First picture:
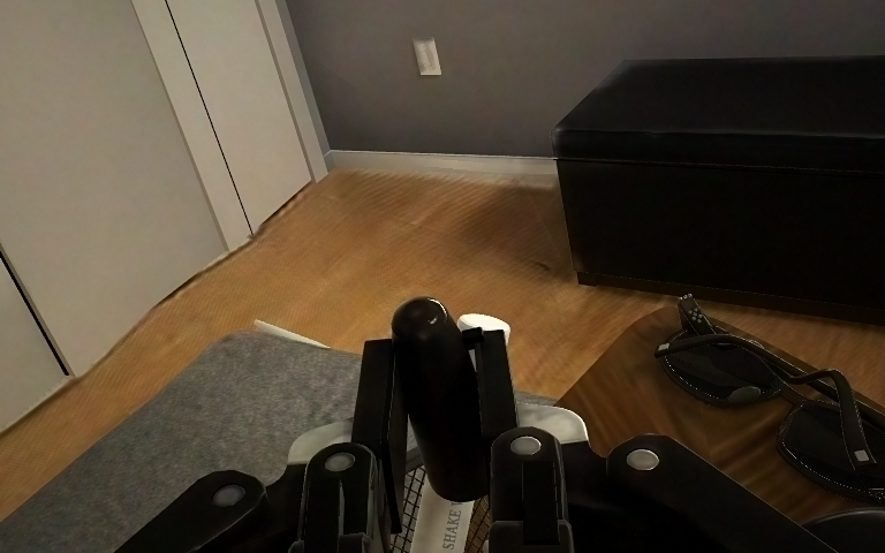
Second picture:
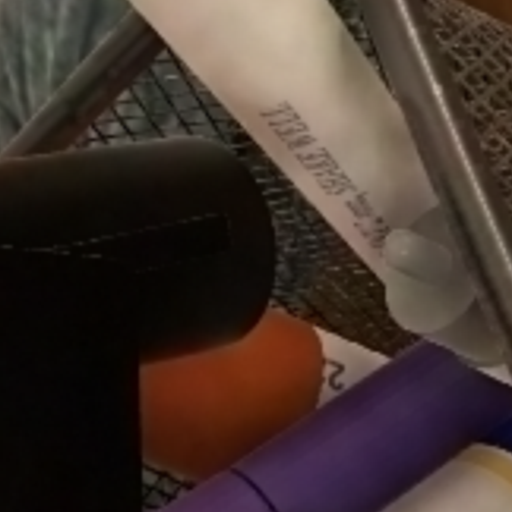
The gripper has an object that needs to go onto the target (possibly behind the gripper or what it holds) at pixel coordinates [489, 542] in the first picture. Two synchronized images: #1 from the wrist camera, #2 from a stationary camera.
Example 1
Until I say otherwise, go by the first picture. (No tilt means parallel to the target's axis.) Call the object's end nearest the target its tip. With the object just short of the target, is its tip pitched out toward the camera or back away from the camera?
Back away from the camera

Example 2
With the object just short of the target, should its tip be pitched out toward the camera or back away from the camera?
Out toward the camera

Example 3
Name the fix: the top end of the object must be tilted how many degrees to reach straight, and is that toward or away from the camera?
9 degrees away from the camera
